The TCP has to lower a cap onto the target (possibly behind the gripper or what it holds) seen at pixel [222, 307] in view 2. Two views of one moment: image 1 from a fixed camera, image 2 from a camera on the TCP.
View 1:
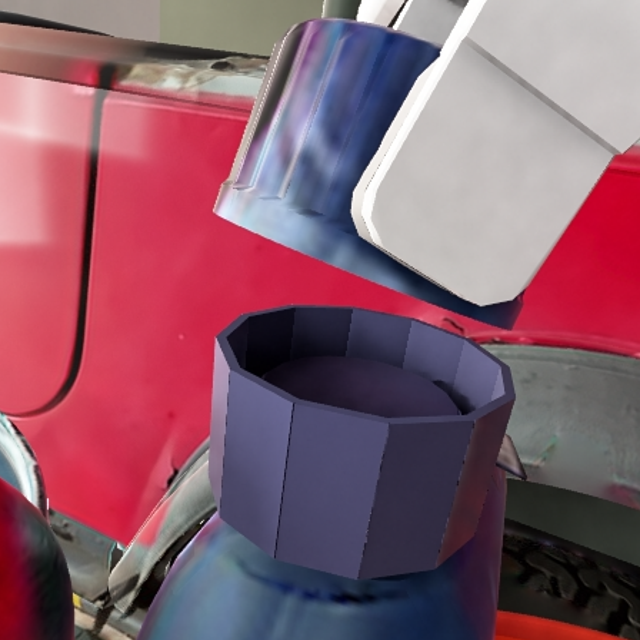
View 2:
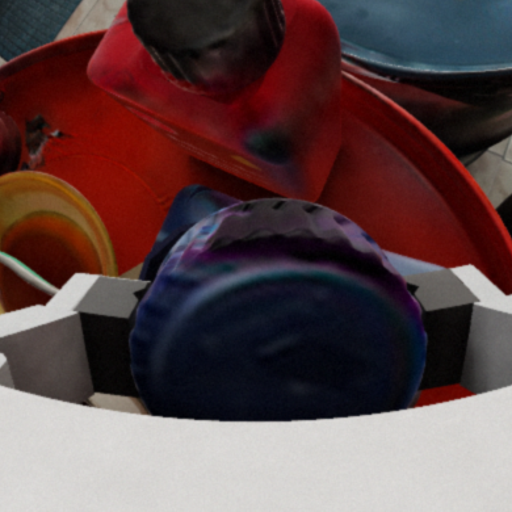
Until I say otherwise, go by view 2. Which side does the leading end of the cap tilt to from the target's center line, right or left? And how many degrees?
Left, 9°

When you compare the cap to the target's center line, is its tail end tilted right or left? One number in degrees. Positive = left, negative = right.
-9

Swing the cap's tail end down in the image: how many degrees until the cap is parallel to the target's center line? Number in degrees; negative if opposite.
-14

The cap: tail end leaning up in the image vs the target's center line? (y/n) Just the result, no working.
No

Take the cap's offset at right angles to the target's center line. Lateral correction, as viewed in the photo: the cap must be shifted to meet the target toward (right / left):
Left
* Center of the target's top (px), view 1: [366, 351]
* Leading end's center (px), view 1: [363, 269]
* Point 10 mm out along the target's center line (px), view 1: [378, 283]
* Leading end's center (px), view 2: [275, 312]
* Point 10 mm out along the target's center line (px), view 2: [210, 312]
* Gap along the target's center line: 9 mm
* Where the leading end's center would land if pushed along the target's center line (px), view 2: [280, 307]
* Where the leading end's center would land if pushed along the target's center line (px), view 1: [355, 322]

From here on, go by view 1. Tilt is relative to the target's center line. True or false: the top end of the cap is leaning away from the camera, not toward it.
True

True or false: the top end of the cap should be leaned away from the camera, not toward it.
False
